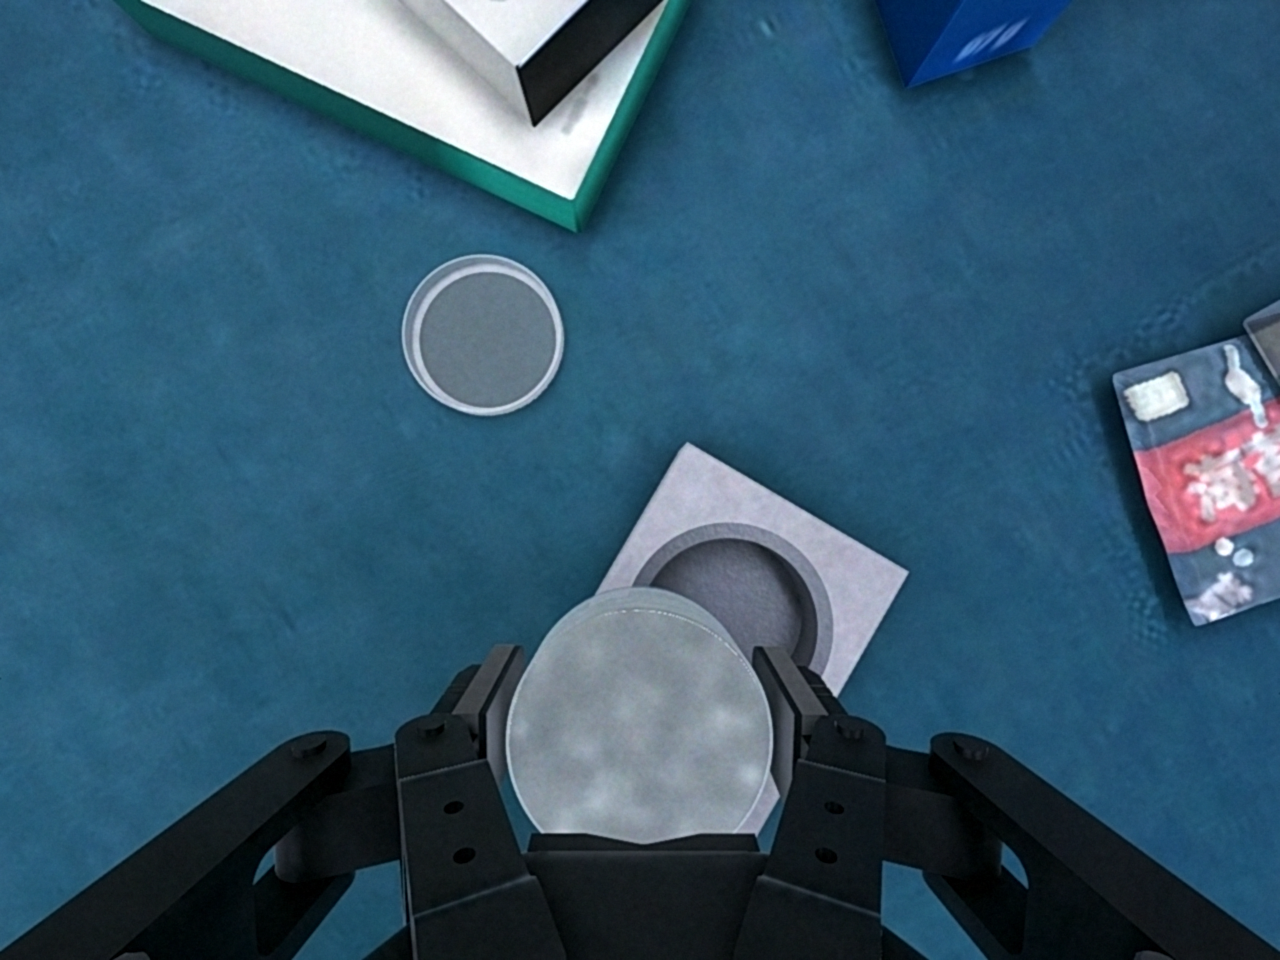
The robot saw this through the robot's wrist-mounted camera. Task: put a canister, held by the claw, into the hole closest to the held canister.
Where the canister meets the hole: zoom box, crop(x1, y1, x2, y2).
crop(420, 330, 950, 860)
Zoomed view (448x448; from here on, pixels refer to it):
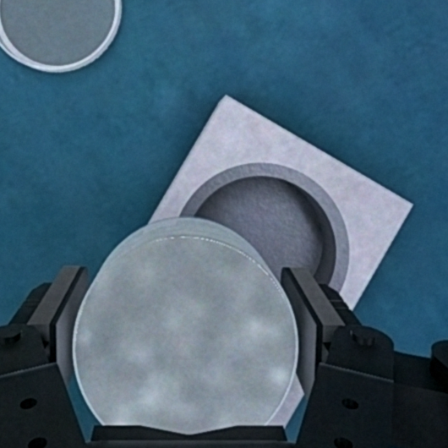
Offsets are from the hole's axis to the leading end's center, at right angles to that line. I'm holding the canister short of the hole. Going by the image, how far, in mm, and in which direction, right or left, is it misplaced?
30 mm, left
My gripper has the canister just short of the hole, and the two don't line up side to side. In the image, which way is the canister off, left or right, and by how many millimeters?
Left, 30 mm
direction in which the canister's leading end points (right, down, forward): [-0.02, 0.02, 1.00]
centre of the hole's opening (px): (260,251)
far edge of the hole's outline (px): (281,325)
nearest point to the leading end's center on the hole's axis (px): (276,276)
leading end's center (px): (184,305)
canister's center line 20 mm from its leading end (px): (185,331)
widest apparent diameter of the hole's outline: 152 px
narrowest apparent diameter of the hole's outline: 150 px
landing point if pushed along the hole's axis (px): (184,275)
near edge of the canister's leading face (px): (159,219)
